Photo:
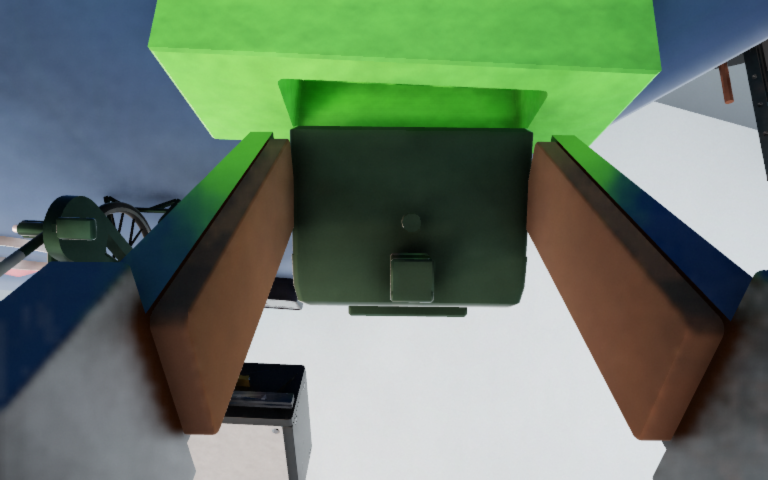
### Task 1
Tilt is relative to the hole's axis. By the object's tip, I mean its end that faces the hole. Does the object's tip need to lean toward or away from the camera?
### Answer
It needs to lean away from the camera.
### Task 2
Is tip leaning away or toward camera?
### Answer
toward
